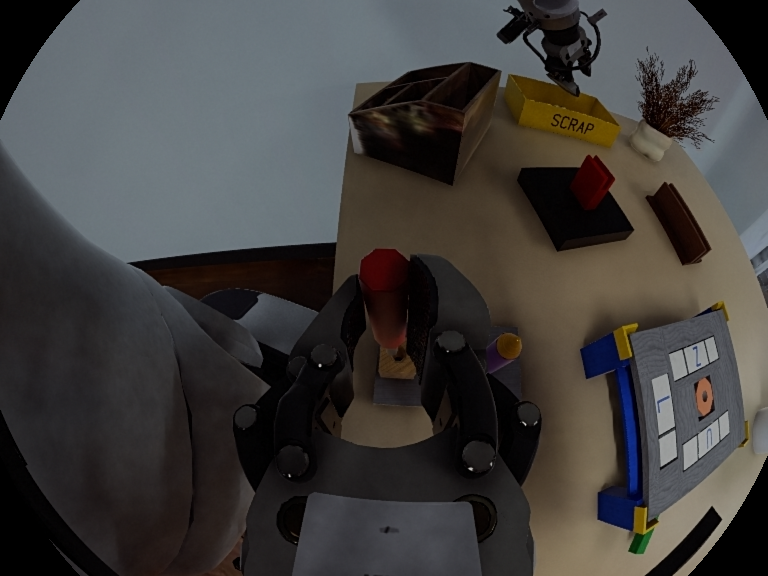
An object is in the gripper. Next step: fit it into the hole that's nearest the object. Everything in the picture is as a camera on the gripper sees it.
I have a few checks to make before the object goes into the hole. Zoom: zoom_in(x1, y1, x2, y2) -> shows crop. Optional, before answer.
zoom_in(330, 290, 430, 390)
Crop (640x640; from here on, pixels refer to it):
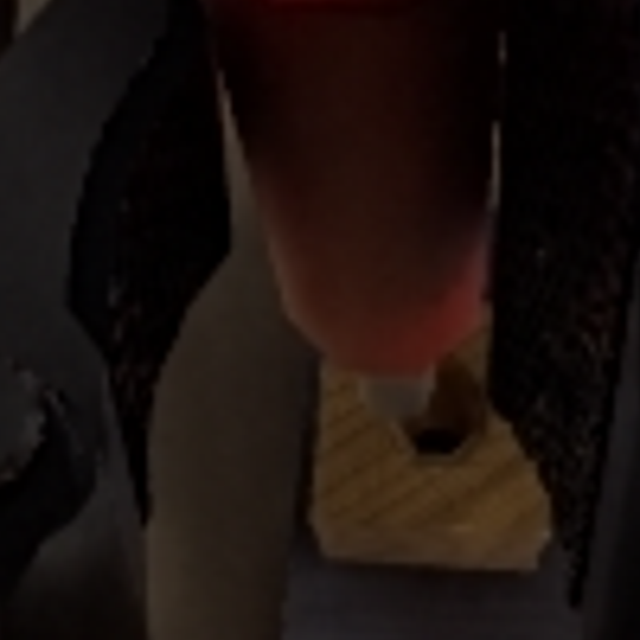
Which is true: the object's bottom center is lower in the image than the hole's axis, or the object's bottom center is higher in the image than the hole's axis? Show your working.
Bottom at [395, 386], hole at [437, 411]
Gap along the axis ≈ 23.6 mm
Pushed straight in, it lands at [398, 429]
Its miss has a component of 17.4 px toward the bottom of the picture
Scale that way ≈ 7.6 px/mm
Offset = 17.4 / 7.6 = 2.3 mm
Answer: Lower
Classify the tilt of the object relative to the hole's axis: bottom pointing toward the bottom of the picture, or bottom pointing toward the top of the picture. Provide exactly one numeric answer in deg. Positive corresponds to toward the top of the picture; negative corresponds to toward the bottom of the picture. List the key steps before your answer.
Bottom at [395, 386]
50 mm back along its center line: [383, 253]
If it were straight, that would be at [385, 253]
The difference has a component of 0.4 px toward the bottom of the picture
At about 10.61 px/mm, that's 0.4 / 10.61 = 0.0 mm
Its back end leans asin(0.0 / 50) = 0° that way
Answer: 0
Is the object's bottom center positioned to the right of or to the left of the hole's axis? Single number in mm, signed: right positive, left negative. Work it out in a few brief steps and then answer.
Bottom at [395, 386], hole at [437, 411]
Gap along the axis ≈ 23.6 mm
Pushed straight in, it lands at [398, 429]
Its miss has a component of 39.1 px left
Scale that way ≈ 7.87 px/mm
Offset = 39.1 / 7.87 = 5.0 mm
Answer: -5.0
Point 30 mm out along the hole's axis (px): [438, 352]
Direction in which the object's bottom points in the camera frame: [0.05, 0.44, 0.90]
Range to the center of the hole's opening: 23.7 cm
